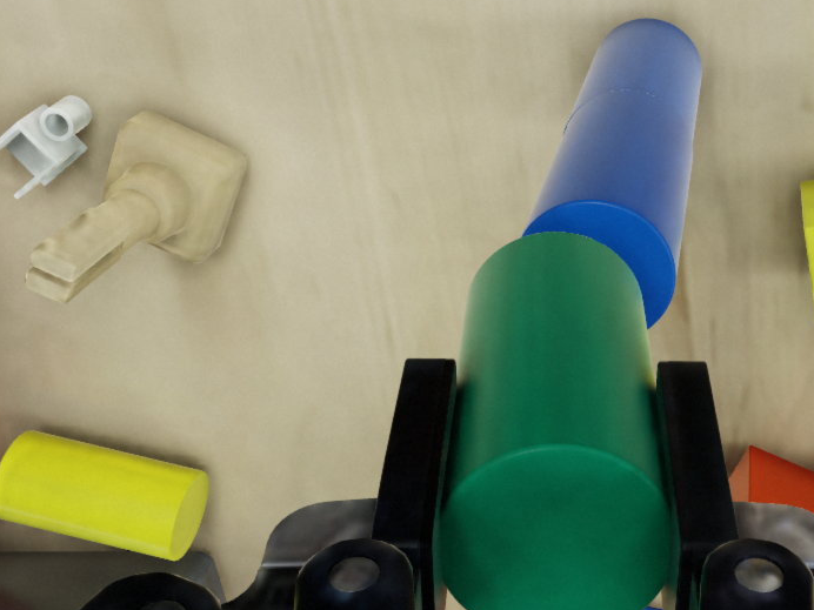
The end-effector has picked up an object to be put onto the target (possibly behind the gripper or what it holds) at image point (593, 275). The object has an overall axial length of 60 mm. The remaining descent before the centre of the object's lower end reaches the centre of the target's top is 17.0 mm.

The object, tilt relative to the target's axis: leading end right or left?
Left

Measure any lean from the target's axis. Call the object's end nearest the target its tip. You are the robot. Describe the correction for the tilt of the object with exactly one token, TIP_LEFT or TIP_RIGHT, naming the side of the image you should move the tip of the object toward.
TIP_RIGHT

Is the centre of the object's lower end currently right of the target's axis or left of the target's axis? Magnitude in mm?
5 mm left

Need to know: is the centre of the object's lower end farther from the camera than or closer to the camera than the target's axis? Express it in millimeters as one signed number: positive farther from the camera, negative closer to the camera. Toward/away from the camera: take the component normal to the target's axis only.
-1

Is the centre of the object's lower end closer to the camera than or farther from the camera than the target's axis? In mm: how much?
1 mm closer

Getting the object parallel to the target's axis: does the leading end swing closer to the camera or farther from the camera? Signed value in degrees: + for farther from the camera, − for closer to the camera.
-4

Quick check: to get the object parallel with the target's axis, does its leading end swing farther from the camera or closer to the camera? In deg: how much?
4° closer
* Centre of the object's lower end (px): (554, 310)
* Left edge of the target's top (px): (514, 252)
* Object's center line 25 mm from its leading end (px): (555, 392)
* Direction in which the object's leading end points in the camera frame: [-0.04, -0.40, 0.92]
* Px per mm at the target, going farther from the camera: 4.9
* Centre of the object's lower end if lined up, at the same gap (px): (580, 323)
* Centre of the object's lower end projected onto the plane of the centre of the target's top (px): (569, 263)
